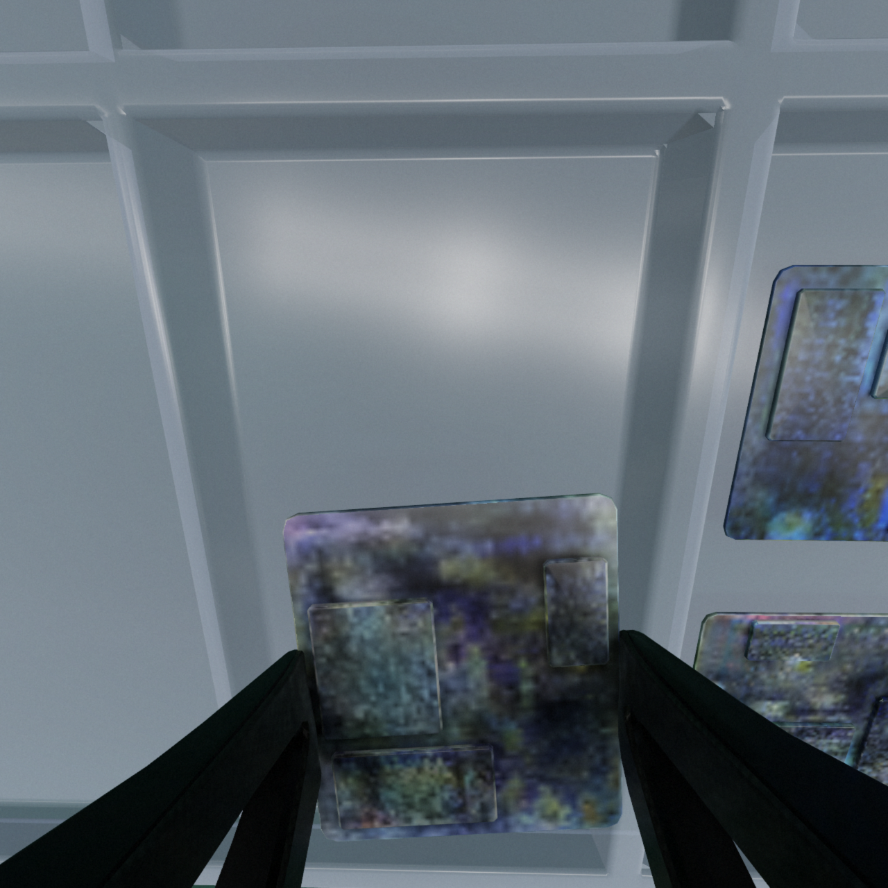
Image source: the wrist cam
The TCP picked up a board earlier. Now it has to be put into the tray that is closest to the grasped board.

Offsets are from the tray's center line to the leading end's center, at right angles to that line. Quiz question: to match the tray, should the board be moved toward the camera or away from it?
Toward it

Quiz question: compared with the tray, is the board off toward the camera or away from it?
Away from it

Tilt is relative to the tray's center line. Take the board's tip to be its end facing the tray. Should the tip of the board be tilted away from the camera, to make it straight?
No

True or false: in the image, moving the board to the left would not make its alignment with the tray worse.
True

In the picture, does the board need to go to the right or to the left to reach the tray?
It needs to go to the left.

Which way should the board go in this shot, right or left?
It should go left.

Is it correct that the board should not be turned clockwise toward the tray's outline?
No

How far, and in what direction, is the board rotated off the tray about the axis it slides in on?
3.9 degrees counterclockwise

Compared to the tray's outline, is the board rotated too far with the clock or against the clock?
against
